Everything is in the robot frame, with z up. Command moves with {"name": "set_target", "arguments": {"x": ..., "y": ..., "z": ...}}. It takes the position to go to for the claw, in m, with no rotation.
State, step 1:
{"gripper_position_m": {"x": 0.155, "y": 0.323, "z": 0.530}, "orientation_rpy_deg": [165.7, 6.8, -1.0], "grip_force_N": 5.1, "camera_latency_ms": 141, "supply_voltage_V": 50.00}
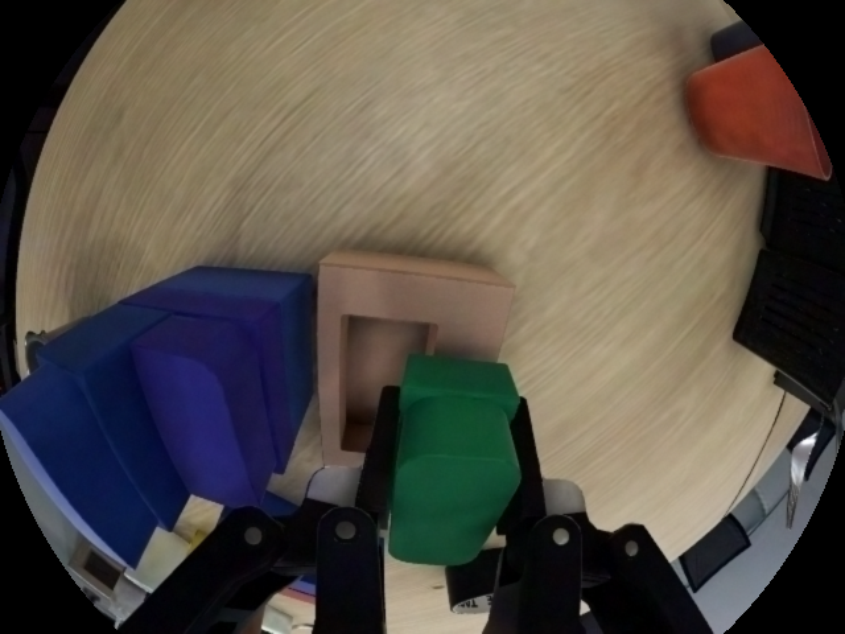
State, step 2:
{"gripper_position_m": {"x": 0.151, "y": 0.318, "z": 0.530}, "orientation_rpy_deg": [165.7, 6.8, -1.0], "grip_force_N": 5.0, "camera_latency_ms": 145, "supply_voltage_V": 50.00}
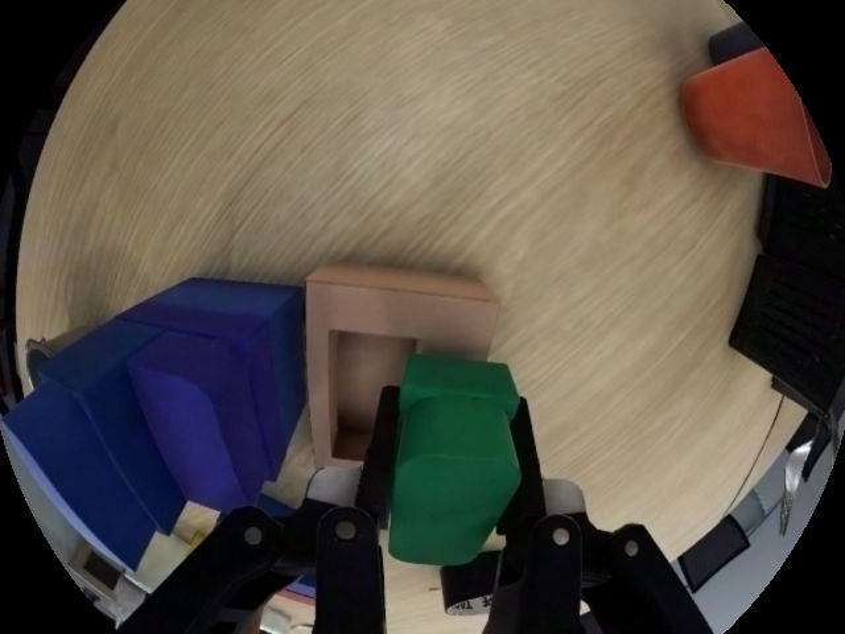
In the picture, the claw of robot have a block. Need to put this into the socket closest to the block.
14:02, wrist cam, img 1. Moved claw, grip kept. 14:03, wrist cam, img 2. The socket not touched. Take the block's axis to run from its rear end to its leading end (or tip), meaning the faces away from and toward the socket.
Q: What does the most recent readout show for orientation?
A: [165.7, 6.8, -1.0]
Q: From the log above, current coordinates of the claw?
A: {"x": 0.151, "y": 0.318, "z": 0.530}
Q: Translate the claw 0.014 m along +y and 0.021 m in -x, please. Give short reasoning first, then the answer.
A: Now at {"x": 0.151, "y": 0.318, "z": 0.530}
Move by {"x": -0.021, "y": 0.014, "z": 0.000}
x: 0.151 - 0.021 = 0.130
y: 0.318 + 0.014 = 0.332
z: 0.530 + 0.000 = 0.530
So: {"name": "set_target", "arguments": {"x": 0.130, "y": 0.332, "z": 0.530}}
